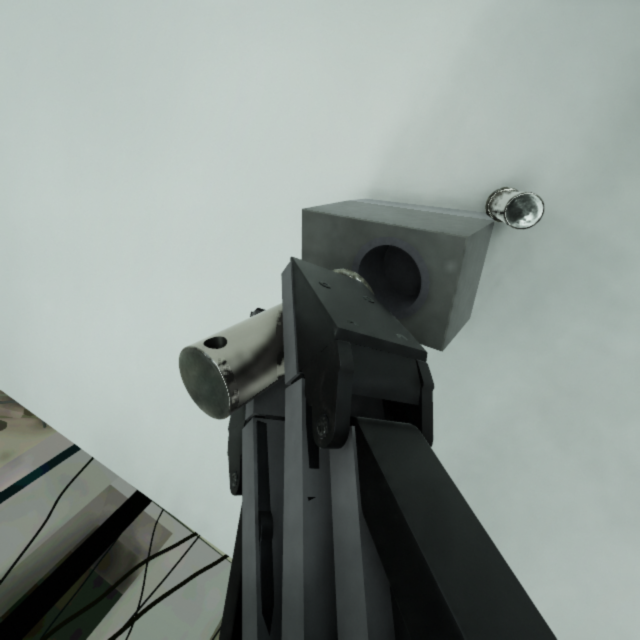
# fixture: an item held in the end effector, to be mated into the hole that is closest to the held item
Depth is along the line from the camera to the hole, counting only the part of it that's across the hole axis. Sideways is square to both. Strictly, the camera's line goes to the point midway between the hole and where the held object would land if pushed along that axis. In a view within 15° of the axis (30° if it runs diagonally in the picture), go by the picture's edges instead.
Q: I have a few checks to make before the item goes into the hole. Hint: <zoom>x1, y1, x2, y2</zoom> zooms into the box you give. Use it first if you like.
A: <zoom>200, 160, 520, 480</zoom>
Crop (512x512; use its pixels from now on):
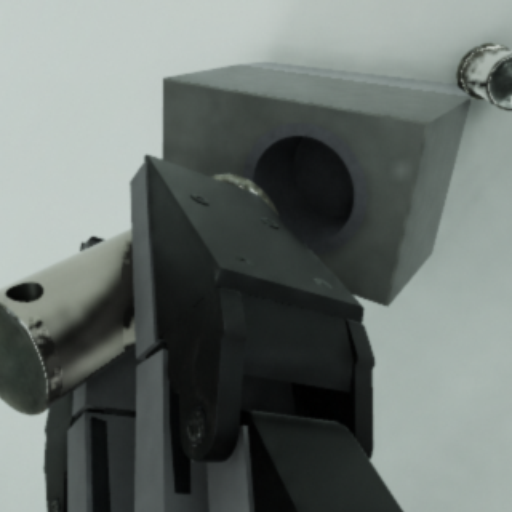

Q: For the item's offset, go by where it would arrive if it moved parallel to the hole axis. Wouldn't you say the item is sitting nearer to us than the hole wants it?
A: No

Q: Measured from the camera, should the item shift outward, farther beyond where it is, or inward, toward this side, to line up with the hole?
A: Inward

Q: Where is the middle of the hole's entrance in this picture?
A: (300, 191)

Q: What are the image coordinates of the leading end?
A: (236, 226)

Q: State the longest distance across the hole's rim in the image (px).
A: 110 px

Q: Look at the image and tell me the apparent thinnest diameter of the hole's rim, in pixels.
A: 97 px

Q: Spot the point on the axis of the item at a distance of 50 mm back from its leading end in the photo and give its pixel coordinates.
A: (76, 317)

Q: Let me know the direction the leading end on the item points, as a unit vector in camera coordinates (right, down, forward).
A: [0.60, -0.34, 0.73]

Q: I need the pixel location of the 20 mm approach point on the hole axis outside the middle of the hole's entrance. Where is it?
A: (259, 215)

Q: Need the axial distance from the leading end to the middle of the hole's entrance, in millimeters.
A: 17.3 mm

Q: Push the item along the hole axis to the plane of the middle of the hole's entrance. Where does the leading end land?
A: (272, 206)

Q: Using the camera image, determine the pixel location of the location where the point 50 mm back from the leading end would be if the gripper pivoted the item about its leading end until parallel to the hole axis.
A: (76, 317)

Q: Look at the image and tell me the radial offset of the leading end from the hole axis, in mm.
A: 9.2 mm
